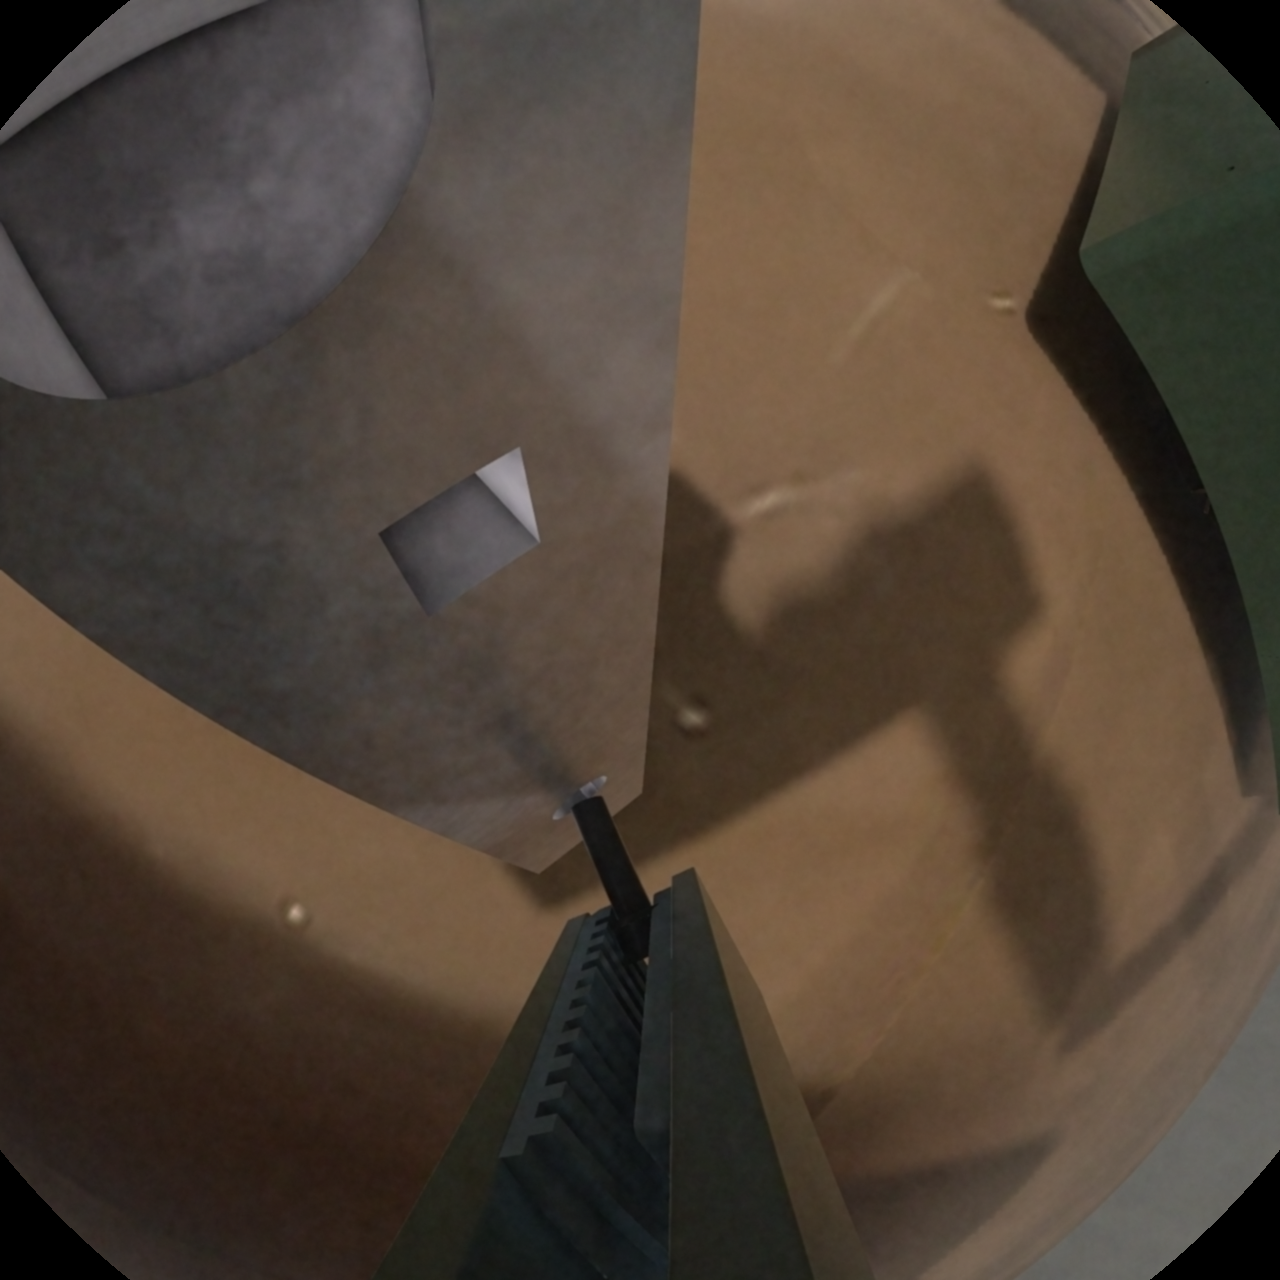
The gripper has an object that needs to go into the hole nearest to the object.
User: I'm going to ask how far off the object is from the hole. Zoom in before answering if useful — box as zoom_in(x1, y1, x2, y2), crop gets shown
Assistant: zoom_in(490, 730, 770, 1010)
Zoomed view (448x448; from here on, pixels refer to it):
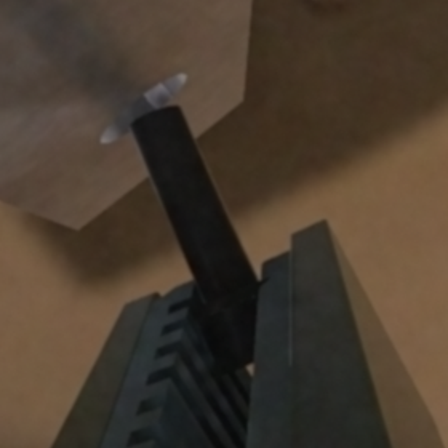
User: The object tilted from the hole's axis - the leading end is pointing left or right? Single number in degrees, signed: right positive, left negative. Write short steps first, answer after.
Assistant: Leading end at (155, 117)
20 mm back along its center line: (247, 326)
If it were straight, that would be at (304, 290)
The difference has a component of 65.3 px left
At about 11.83 px/mm, that's 65.3 / 11.83 = 5.5 mm
Its tail end leans asin(5.5 / 20) = 16° that way, so its leading end points right
Answer: 16
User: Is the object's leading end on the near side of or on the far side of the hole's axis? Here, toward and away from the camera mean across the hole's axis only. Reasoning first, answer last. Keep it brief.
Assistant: Leading end at (155, 117), hole at (143, 109)
Gap along the axis ≈ 1.6 mm
Pushed straight in, it lands at (143, 103)
Its miss has a component of 4.6 px to the near side
Scale that way ≈ 2.26 px/mm
Offset = 4.6 / 2.26 = 2.0 mm
Answer: near side
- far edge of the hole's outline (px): (150, 117)
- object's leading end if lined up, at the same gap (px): (154, 122)
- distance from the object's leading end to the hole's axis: 2.0 mm
